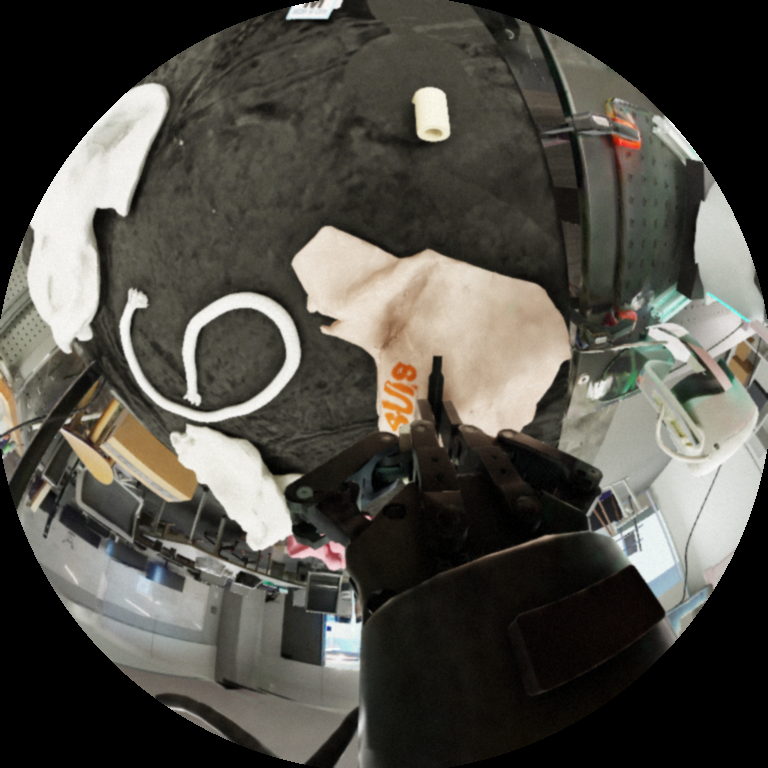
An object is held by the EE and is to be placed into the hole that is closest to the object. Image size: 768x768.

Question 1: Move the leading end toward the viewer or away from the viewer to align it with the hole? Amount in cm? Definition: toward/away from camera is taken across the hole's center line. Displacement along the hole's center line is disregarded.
0.6 cm toward
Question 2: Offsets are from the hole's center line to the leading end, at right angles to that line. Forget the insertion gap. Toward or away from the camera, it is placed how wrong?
Too far away from the camera
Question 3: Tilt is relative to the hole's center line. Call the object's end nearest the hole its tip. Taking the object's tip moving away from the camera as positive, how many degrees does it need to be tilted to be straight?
-3°
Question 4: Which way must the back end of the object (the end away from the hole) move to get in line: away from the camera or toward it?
Away from the camera
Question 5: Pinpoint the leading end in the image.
(437,355)
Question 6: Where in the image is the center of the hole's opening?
(433,133)
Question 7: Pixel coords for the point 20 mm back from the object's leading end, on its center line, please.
(435,387)
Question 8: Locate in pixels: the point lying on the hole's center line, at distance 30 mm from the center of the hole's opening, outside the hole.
(436,172)
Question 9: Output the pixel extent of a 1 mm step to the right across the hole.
1.7
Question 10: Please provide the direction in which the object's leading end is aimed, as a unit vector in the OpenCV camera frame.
[0.01, -0.96, -0.27]
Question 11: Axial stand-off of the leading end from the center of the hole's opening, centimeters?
14.1 cm
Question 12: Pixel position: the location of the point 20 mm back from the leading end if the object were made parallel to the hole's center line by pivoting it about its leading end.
(436,386)
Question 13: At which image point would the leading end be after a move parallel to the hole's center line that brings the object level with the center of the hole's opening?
(434,138)
